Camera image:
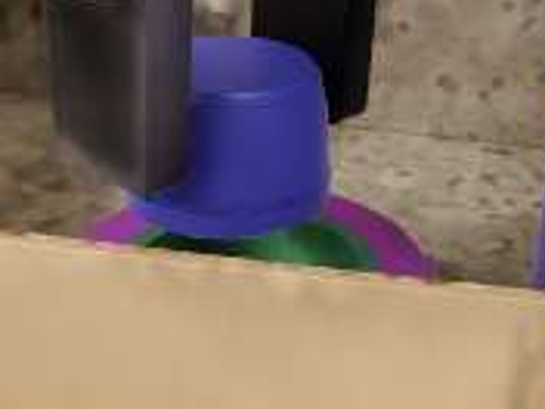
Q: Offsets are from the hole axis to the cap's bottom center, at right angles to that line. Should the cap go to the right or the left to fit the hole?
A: It should go to the right.
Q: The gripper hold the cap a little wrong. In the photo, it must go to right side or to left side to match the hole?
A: Right side
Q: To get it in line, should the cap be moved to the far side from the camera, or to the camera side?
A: To the camera side, 3.9 mm.
